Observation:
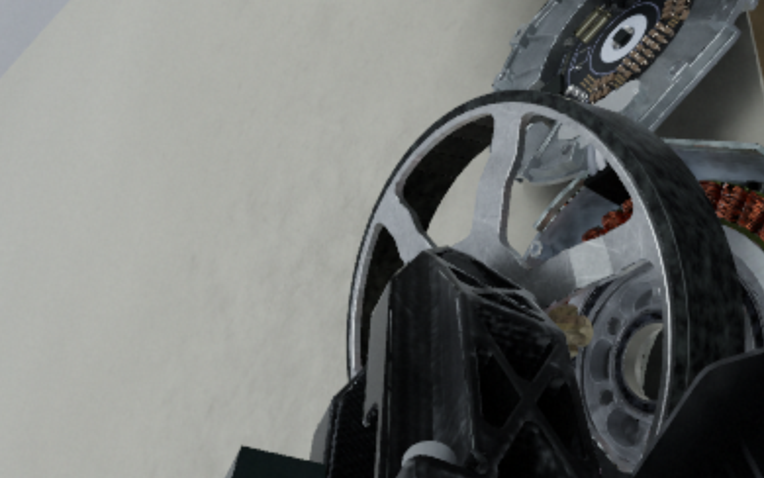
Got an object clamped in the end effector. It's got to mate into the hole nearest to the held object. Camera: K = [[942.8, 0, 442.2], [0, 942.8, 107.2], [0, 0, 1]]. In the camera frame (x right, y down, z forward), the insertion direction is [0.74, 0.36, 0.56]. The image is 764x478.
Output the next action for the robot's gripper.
Tilt the object's tail end 11 deg up in the image and 3 deg farther from the camera, pivoting on its leading end. Move the object 6.0 mm closer to the camera. Then slide it straight in.
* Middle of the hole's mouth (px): [653, 361]
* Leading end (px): [581, 331]
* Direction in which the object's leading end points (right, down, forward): [0.76, 0.18, 0.63]
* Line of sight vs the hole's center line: 39 deg
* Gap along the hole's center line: 15.6 mm
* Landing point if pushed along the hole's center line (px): [632, 348]
